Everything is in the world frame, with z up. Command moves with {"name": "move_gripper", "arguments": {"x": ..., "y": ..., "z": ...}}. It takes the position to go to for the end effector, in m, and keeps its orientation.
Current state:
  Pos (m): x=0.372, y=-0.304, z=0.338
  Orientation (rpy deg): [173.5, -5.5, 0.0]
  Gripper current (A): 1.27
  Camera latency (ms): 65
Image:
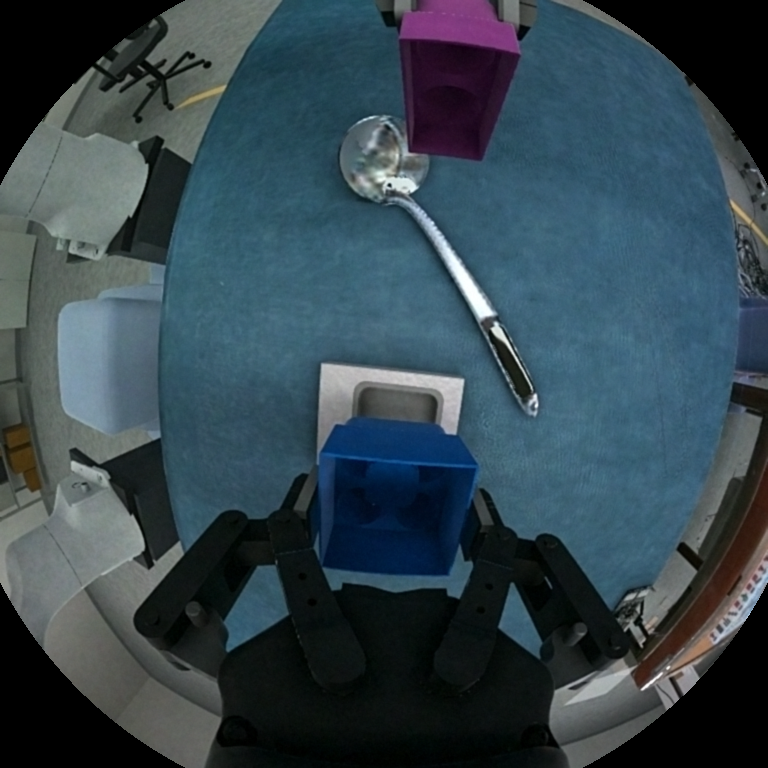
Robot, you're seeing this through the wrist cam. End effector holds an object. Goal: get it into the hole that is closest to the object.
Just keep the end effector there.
{"name": "move_gripper", "arguments": {"x": 0.372, "y": -0.304, "z": 0.338}}
